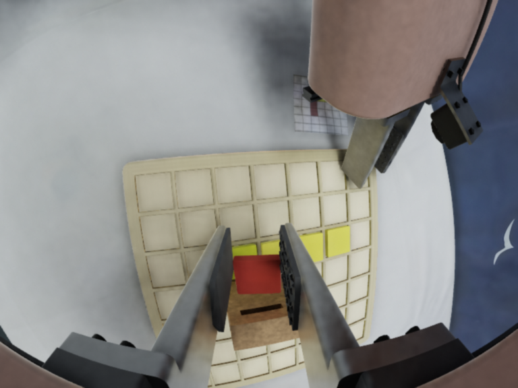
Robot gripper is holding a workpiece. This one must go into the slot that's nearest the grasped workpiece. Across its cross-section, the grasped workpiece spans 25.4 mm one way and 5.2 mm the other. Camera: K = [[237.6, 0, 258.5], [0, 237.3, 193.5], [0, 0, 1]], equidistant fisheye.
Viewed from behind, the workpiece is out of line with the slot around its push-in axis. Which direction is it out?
Clockwise
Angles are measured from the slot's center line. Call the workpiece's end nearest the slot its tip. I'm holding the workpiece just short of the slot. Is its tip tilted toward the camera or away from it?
Away from the camera.
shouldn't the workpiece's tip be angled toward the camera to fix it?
yes
